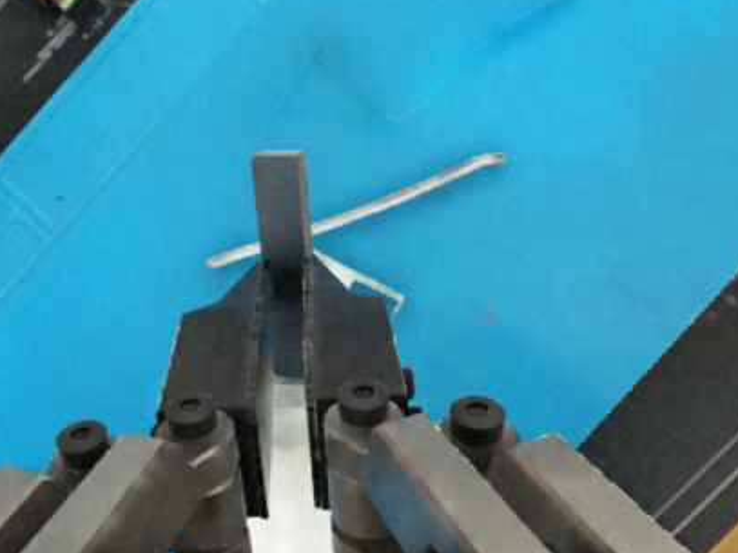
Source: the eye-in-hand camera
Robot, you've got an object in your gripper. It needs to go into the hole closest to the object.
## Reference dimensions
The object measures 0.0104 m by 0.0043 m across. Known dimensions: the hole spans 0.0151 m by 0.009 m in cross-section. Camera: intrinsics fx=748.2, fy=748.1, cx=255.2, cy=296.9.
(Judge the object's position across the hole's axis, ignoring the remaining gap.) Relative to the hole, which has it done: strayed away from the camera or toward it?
away
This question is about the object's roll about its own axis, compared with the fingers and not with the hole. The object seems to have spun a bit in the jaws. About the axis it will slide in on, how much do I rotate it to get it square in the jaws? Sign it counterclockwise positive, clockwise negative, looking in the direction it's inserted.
23°
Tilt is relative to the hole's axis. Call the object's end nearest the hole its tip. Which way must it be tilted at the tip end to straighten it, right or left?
left
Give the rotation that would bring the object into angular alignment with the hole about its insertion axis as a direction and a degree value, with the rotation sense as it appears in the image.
anticlockwise 19 deg
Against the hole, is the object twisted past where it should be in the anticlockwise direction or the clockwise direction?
clockwise
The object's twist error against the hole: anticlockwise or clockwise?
The twist error is clockwise.
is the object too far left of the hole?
no
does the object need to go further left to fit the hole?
yes
